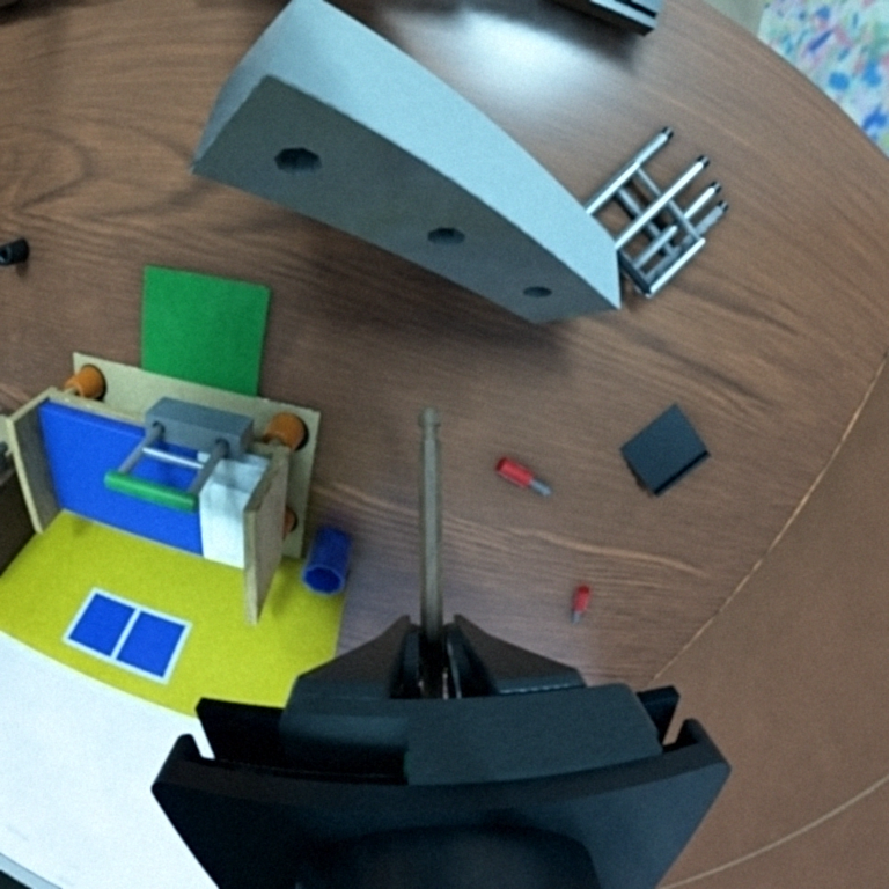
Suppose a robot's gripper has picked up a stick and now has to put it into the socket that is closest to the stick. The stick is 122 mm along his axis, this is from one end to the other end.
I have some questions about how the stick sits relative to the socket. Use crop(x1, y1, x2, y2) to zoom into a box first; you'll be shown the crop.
crop(190, 110, 590, 510)
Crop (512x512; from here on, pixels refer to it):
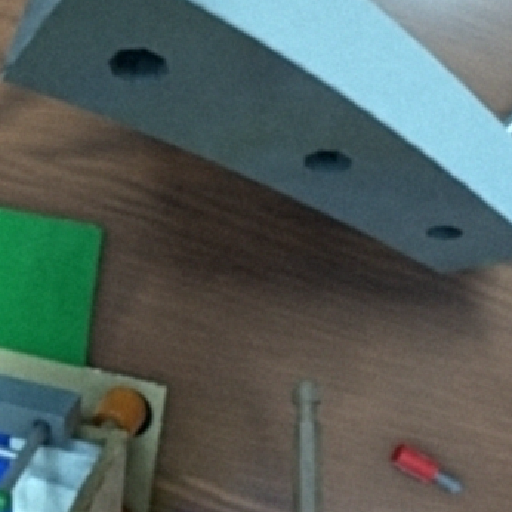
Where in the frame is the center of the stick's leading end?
(306, 381)
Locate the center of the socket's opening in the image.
(327, 162)
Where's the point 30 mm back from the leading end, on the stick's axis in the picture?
(307, 493)
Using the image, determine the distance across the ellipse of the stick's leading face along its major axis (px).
26 px
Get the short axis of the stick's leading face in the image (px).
3 px
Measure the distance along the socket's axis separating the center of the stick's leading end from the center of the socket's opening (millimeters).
66.1 mm
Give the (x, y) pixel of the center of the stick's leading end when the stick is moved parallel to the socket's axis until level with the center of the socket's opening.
(317, 162)
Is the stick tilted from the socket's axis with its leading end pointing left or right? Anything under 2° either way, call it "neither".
left
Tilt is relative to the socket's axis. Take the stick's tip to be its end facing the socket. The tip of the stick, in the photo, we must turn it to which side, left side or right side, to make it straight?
right
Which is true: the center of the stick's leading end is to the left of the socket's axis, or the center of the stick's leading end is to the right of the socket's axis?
left
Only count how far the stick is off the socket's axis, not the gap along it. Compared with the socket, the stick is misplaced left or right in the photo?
Left
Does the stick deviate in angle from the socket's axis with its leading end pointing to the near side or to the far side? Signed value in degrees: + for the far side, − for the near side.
-1
